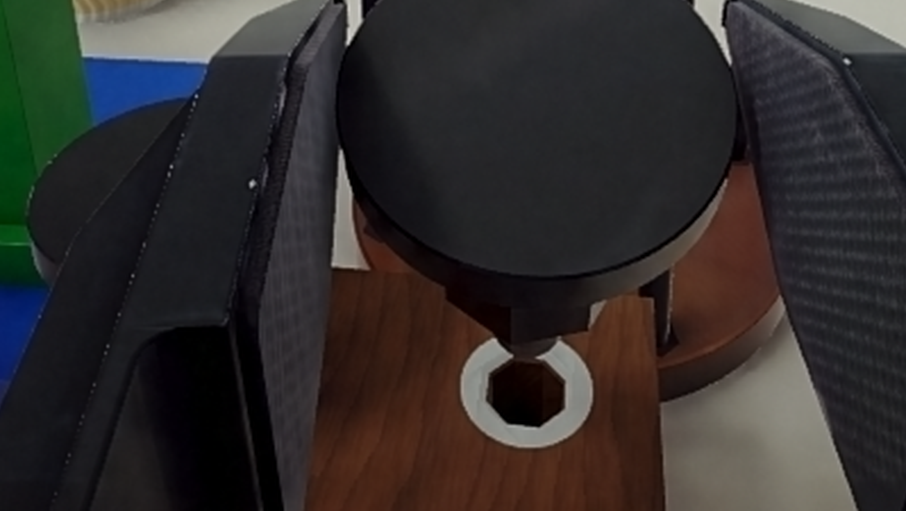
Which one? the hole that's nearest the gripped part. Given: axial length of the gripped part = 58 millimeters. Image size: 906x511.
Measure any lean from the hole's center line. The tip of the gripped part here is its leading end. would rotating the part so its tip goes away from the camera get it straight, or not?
no

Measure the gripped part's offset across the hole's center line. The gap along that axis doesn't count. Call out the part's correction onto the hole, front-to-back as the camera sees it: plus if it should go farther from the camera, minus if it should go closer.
+6.1 mm
